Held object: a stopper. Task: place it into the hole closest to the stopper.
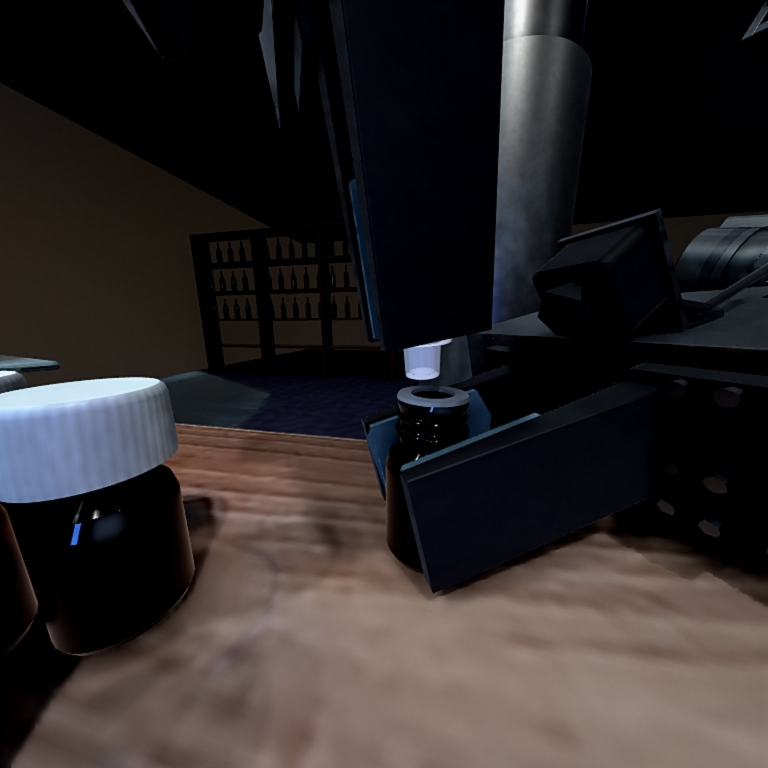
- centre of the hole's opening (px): [432, 393]
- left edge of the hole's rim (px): [412, 392]
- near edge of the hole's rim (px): [433, 398]
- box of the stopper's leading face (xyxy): [405, 369, 439, 380]
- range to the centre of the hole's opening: 7.5 cm
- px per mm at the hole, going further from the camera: 0.9
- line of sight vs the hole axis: 75.8°
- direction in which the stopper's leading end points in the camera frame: [0.07, 0.94, 0.33]
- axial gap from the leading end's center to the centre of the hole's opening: 3.1 mm
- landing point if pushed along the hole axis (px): [422, 384]
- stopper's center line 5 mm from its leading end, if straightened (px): [422, 358]
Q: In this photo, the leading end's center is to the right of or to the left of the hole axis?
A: left
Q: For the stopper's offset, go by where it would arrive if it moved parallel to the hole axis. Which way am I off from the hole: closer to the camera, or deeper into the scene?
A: Deeper into the scene.
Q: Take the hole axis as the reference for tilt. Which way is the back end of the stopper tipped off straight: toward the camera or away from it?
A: The back end is tipped toward the camera.
